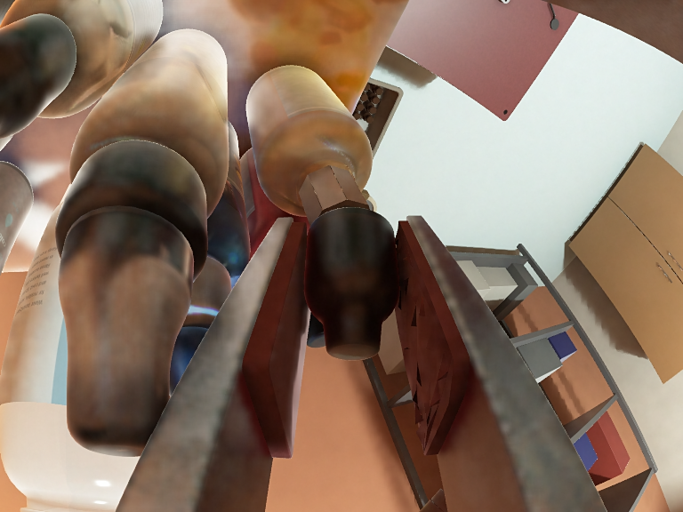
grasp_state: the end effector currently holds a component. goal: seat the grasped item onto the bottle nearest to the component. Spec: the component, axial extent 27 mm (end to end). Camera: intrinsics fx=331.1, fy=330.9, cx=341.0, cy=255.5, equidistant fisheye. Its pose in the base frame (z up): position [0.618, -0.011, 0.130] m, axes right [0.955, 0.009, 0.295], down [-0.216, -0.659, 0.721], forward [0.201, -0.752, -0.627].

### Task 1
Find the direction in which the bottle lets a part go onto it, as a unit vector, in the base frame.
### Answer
[0.00, 0.00, -1.00]
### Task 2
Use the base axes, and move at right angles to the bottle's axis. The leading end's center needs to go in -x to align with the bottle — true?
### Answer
yes
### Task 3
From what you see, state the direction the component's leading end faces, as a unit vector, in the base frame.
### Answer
[0.30, 0.06, -0.95]
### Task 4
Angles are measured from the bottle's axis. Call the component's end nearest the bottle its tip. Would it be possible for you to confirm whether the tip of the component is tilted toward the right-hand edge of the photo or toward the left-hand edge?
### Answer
It is tilted toward the right-hand edge.
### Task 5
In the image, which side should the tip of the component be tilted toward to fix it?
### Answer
Left
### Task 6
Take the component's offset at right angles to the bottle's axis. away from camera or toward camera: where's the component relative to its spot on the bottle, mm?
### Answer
away from camera, 0.7 mm
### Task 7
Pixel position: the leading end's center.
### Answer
x=350, y=237
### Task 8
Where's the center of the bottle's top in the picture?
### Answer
x=343, y=225
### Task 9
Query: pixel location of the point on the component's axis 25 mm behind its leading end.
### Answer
x=352, y=341
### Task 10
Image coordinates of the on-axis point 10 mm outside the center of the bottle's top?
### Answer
x=357, y=257
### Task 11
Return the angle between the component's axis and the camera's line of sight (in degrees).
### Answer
49°
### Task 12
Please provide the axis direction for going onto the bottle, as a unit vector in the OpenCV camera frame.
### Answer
[-0.29, -0.72, 0.63]
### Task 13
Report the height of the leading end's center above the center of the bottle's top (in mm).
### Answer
3.6 mm
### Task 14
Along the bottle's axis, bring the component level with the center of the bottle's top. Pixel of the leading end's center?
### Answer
x=346, y=226
